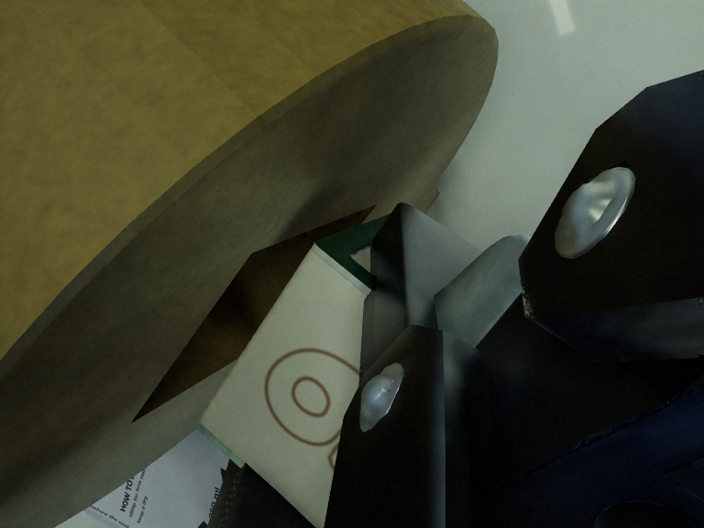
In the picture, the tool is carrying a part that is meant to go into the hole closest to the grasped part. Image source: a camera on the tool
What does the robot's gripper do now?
Tilt the part's rear end 6.0 degrees left, pivoting on its leading end. Twist it 6.5 degrees counterclockwise, as seen from its rear end. Shift the part 4 mm left and 3 mm farther from the camera. Then push it straight in.
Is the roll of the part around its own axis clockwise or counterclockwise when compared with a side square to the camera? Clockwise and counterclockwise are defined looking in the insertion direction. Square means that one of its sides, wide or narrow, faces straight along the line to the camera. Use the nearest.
counterclockwise
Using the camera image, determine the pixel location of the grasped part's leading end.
(301,308)
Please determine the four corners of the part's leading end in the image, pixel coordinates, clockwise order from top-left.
(312,241), (393,211), (294,353), (191,425)
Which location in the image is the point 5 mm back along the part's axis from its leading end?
(329,331)
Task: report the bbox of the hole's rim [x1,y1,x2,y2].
[129, 204, 377, 424]
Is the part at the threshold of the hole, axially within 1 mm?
no
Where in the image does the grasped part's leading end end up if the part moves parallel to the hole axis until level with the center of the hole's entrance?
(278,284)
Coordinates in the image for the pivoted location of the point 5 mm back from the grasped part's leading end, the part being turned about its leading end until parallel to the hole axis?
(326,334)
